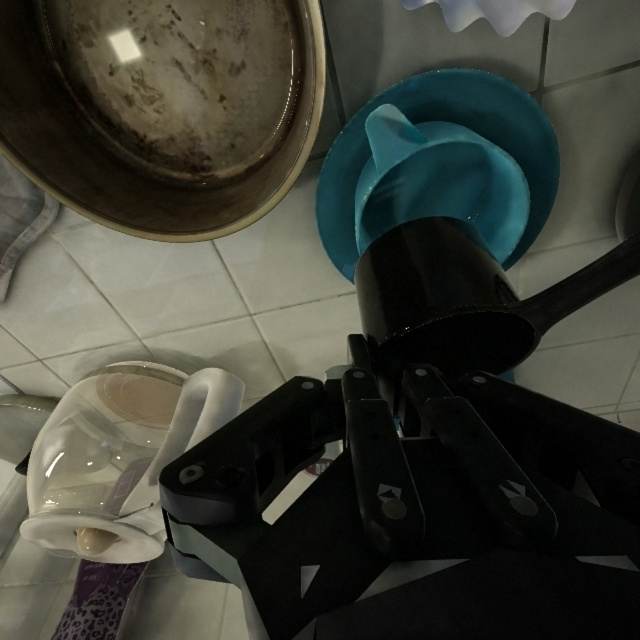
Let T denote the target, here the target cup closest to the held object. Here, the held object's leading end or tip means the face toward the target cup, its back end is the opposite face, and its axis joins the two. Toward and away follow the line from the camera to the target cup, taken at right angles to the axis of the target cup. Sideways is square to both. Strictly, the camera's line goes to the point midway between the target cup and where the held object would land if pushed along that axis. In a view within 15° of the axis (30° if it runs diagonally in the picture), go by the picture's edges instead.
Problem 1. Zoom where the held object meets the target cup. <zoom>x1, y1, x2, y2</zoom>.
<zoom>250, 50, 620, 420</zoom>
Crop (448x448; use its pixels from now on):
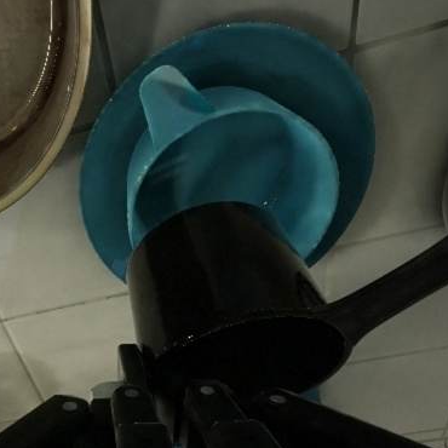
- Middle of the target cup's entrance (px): (230, 217)
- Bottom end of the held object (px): (201, 260)
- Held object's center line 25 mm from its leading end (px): (217, 302)
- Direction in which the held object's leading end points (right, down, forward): [-0.10, -0.80, 0.59]
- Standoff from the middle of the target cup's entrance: 15.2 mm
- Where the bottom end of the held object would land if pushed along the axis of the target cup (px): (195, 243)
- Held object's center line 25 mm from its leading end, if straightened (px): (213, 293)
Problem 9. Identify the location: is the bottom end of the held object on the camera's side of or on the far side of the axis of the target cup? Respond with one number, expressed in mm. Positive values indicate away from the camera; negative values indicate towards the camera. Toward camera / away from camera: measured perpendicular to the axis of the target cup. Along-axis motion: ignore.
4.9
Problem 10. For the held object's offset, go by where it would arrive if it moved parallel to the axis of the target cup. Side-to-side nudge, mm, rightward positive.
18.7 mm
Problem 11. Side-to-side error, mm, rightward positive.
-18.7 mm
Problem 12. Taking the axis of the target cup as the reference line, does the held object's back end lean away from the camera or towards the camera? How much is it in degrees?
13.9° away
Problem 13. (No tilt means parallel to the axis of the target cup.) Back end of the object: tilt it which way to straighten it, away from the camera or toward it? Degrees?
Toward the camera, 13.9°
